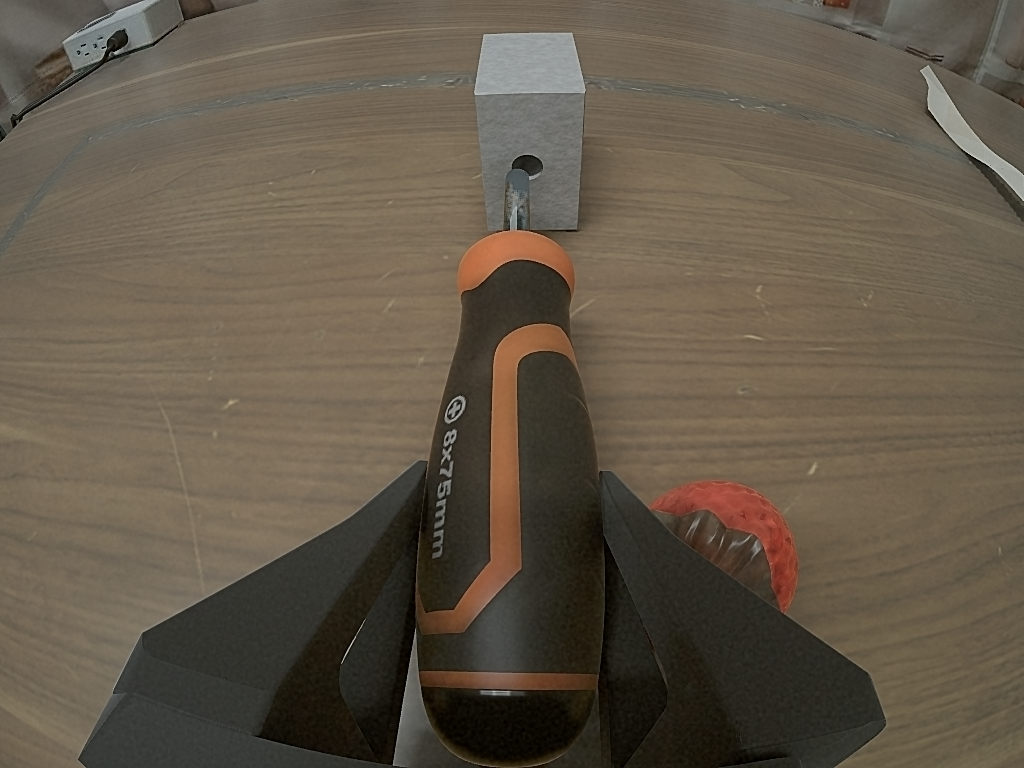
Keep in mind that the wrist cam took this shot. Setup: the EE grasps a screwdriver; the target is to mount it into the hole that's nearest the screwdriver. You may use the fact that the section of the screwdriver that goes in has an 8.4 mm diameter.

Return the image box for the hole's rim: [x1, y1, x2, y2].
[511, 154, 543, 179]

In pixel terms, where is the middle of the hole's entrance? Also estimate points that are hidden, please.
[527, 167]

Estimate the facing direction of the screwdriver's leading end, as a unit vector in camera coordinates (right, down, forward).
[0.01, -0.82, 0.57]

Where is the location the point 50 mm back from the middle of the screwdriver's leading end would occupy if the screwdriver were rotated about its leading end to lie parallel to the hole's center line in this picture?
[516, 280]

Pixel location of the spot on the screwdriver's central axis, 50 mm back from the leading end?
[516, 274]

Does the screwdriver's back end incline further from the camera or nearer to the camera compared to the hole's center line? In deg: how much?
nearer, 3°

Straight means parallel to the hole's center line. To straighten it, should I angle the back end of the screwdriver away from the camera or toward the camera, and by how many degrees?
Away from the camera, 3 degrees

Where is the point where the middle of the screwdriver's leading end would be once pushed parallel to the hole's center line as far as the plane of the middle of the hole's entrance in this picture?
[517, 167]

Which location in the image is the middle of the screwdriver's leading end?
[517, 178]
